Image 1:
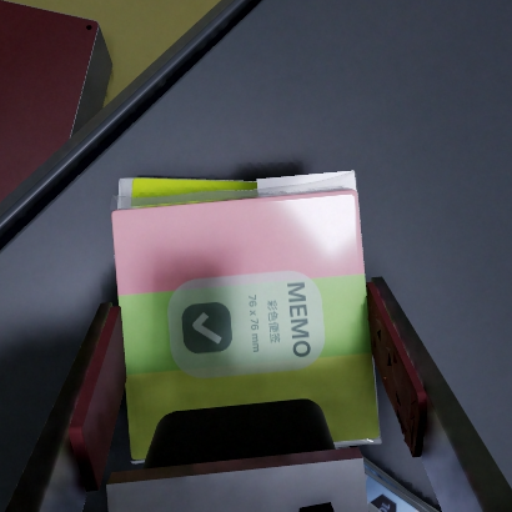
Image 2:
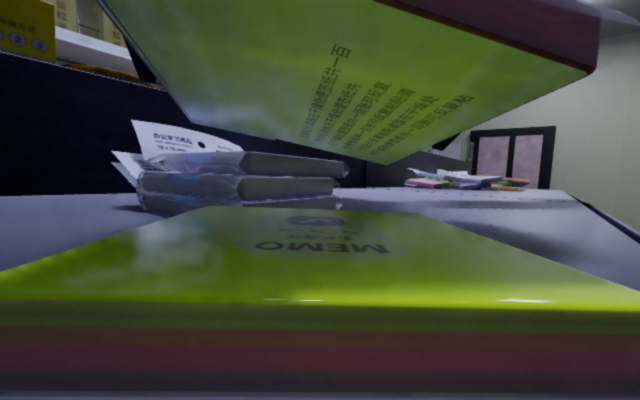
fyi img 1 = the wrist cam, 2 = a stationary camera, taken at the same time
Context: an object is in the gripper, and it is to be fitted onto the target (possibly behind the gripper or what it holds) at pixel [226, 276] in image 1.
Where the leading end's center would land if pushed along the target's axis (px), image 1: [235, 304]
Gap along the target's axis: 30.0 mm
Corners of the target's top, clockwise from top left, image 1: [130, 176], [320, 182], [324, 379], [116, 386]
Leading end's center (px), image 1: [247, 315]
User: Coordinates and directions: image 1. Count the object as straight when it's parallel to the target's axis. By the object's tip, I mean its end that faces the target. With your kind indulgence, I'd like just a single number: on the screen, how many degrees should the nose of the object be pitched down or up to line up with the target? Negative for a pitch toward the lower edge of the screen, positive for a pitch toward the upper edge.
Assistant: -10°
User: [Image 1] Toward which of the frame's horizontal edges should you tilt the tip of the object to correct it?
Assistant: Toward the bottom edge
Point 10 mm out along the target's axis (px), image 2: [319, 185]
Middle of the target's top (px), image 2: [318, 228]
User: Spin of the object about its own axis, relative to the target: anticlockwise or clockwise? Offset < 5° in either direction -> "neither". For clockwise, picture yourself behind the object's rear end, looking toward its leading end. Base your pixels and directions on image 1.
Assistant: Anticlockwise
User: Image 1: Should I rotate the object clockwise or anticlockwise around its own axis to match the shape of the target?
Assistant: Clockwise
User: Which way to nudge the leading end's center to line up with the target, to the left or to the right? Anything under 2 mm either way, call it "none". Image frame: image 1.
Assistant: Left
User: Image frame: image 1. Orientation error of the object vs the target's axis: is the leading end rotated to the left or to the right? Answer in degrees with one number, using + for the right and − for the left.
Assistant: 9
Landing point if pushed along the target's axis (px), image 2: [301, 221]
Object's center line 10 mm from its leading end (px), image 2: [313, 70]
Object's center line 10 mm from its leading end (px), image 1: [247, 326]
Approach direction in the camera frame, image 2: [-0.04, 1.00, 0.09]
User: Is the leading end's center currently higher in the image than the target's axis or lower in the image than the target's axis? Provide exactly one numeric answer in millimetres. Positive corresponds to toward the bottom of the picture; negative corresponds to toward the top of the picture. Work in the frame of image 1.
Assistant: 10.5
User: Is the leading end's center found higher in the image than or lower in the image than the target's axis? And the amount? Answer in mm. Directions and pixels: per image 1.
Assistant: 10.5 mm lower
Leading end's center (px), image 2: [305, 106]
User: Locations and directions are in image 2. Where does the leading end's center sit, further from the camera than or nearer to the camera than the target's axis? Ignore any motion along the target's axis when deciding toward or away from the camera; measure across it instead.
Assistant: Further
